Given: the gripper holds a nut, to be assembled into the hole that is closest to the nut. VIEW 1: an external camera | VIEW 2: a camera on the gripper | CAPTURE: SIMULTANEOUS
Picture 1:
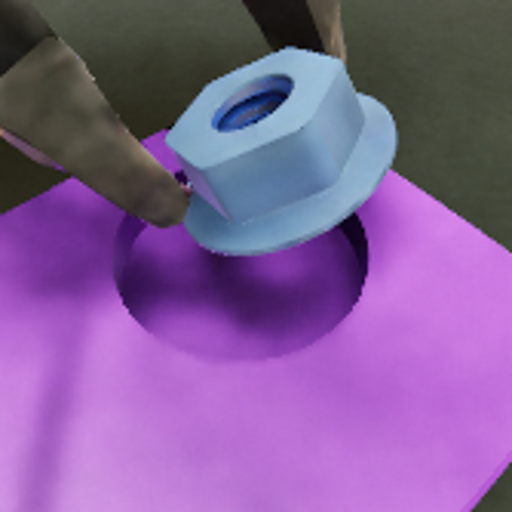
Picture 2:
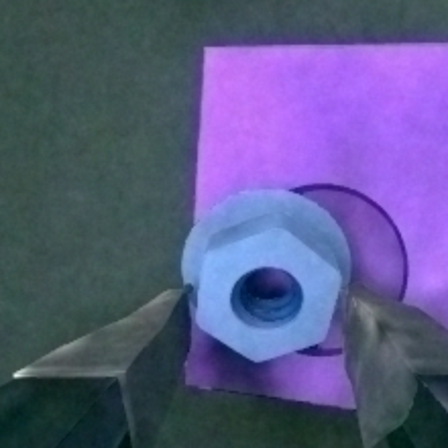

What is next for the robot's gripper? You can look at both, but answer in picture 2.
Tilt the nut's rear end 12° to the left and 24° toward the top of the picture, pivoting on its leading end. Move the nut 10 mm to the right. Then push it straight in.
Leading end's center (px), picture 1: (286, 169)
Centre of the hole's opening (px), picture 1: (240, 245)
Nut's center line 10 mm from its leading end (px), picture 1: (257, 115)
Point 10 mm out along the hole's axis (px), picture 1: (238, 199)
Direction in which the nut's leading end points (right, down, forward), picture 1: [0.47, 0.76, 0.44]
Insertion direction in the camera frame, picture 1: [0.06, 0.76, 0.65]
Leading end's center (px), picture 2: (267, 271)
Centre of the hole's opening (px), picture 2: (318, 271)
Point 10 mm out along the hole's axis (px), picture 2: (314, 272)
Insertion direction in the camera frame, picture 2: [0.17, -0.06, 0.98]
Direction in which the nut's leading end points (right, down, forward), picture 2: [-0.04, -0.45, 0.89]
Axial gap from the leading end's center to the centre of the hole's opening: 9 mm
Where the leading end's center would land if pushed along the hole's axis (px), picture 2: (276, 270)
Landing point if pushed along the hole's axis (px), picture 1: (284, 211)
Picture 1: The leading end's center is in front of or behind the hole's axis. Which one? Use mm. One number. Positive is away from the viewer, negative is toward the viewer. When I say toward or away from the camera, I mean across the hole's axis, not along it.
7
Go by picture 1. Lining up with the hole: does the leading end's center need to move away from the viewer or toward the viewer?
Toward
